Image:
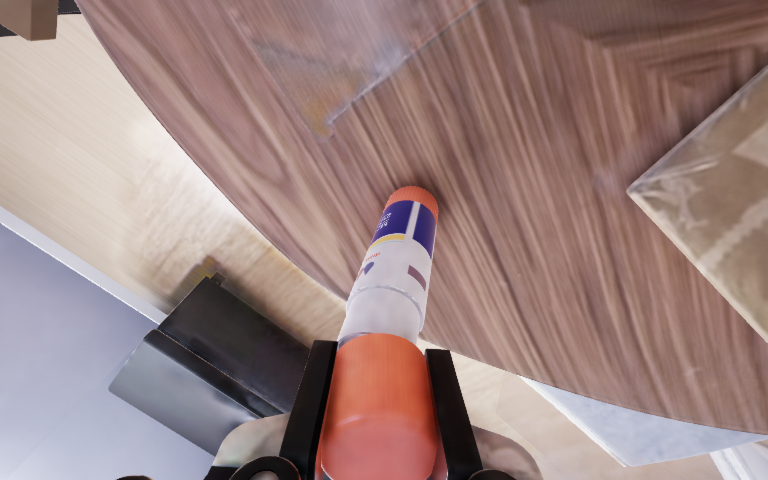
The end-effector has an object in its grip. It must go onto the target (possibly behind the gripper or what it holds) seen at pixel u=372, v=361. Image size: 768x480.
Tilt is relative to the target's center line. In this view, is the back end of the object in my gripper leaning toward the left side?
No
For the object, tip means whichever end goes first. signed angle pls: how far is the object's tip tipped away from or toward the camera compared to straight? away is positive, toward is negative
+9°
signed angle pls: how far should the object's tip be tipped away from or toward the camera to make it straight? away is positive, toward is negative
-9°
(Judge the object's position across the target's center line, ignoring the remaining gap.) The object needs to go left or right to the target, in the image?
Left
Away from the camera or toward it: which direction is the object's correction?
Away from the camera.
